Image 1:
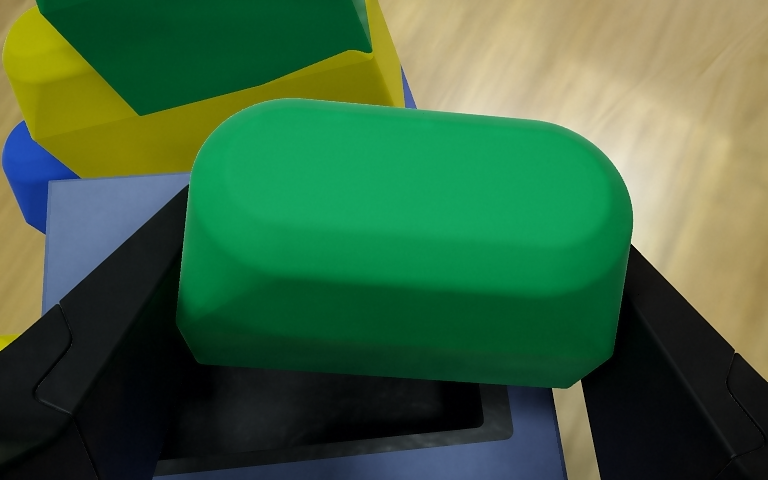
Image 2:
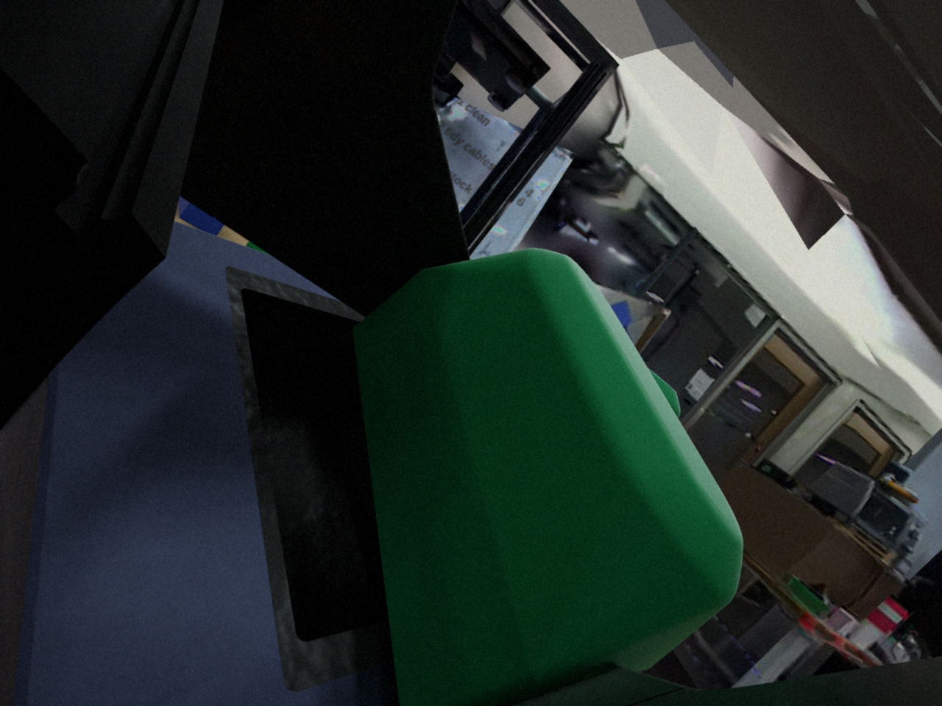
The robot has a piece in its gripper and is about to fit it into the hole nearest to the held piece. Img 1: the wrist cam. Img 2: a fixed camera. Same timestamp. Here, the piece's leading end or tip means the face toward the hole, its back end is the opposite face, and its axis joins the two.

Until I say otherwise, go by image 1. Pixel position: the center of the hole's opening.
(299, 354)
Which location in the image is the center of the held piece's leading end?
(390, 289)
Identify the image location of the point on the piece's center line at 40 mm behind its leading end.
(421, 174)
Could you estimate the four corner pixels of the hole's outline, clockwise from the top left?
(120, 283), (460, 256), (485, 427), (116, 464)
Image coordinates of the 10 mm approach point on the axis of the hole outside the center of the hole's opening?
(297, 344)
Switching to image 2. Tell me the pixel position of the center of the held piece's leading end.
(439, 495)
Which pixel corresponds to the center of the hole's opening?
(346, 435)
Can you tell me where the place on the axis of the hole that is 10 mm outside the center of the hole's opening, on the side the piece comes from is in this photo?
(378, 405)
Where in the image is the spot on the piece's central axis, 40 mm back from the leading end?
(641, 373)
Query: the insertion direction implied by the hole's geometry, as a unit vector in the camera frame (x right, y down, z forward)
[-0.67, 0.60, 0.44]
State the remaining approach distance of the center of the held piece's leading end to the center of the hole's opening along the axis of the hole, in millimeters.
9.1 mm
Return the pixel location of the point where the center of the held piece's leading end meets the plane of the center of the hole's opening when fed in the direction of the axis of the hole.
(406, 519)
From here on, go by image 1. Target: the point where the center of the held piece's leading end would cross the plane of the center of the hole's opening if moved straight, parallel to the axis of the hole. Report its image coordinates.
(386, 301)
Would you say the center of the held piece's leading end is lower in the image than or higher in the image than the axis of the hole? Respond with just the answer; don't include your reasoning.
higher
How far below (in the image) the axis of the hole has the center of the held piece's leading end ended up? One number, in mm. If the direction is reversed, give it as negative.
-10.2
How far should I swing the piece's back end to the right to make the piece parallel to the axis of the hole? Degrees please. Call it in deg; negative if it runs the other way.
-1
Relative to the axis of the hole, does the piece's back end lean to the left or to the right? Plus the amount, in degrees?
right, 1°
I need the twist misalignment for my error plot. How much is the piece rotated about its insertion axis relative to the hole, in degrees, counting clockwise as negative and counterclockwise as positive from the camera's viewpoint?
-9°
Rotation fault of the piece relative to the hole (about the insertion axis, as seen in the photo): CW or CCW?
CW
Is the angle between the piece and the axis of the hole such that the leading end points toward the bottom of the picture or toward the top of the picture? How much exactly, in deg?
down, 7°
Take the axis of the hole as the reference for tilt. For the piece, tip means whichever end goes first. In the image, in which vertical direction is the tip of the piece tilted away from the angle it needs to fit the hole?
Down
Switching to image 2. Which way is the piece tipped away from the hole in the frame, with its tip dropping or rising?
rising
